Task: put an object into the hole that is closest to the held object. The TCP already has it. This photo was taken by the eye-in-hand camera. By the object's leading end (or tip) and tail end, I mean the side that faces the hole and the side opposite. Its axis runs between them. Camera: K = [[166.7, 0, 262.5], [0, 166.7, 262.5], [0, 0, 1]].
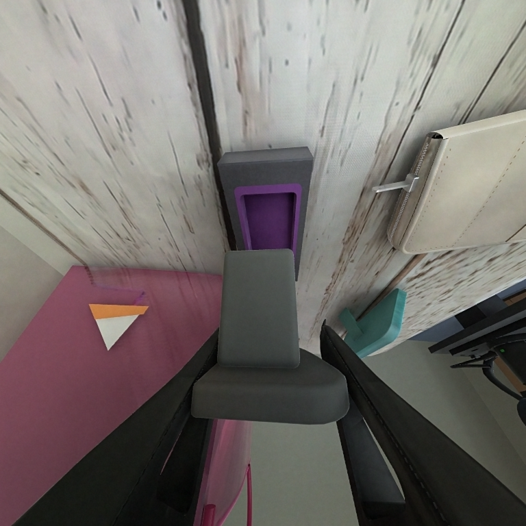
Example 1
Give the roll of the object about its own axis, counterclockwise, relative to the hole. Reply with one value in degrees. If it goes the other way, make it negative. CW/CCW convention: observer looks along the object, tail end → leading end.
+1

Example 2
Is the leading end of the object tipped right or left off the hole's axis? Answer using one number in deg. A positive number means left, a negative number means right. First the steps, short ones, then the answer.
Leading end at (264, 267)
50 mm back along its center line: (264, 347)
If it were straight, that would be at (259, 343)
The difference has a component of 4.5 px right
At about 1.84 px/mm, that's 4.5 / 1.84 = 2.4 mm
Its tail end leans asin(2.4 / 50) = 3° that way, so its leading end points left
=> +3

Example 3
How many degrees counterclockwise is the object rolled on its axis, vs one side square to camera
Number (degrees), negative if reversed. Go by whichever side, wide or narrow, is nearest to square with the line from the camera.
+5

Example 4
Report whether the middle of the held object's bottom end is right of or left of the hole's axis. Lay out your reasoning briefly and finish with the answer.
Leading end at (264, 267), hole at (269, 237)
Gap along the axis ≈ 32.7 mm
Pushed straight in, it lands at (265, 237)
Its miss has a component of 4.2 px left
Scale that way ≈ 1.21 px/mm
Offset = 4.2 / 1.21 = 3.5 mm
=> Left

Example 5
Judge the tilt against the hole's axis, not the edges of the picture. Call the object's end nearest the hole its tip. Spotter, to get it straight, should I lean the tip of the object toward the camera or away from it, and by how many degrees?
Away from the camera, 27°

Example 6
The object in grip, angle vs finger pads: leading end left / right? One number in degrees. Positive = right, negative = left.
-1

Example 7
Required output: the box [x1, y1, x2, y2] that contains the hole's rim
[239, 191, 297, 267]

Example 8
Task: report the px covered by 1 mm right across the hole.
1.2

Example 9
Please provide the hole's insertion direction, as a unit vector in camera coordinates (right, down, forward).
[0.04, -0.73, 0.69]

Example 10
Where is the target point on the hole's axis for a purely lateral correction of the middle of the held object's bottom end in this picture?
(269, 267)

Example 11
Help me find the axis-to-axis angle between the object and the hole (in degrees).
27°
